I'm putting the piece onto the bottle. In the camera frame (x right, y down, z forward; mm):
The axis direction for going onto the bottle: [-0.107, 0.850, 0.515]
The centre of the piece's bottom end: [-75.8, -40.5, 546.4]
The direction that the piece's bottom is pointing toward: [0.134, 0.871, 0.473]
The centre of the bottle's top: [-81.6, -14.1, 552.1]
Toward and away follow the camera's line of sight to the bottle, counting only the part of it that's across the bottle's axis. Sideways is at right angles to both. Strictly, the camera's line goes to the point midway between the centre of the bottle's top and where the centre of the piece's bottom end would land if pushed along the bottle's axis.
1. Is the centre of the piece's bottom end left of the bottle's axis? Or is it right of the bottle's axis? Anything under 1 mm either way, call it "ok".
right

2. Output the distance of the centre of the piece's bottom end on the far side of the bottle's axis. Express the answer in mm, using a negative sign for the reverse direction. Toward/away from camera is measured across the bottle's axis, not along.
8.4

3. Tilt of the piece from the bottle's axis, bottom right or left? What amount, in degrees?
right, 13.5°

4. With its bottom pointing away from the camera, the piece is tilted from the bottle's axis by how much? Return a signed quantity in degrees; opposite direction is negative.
-4.2
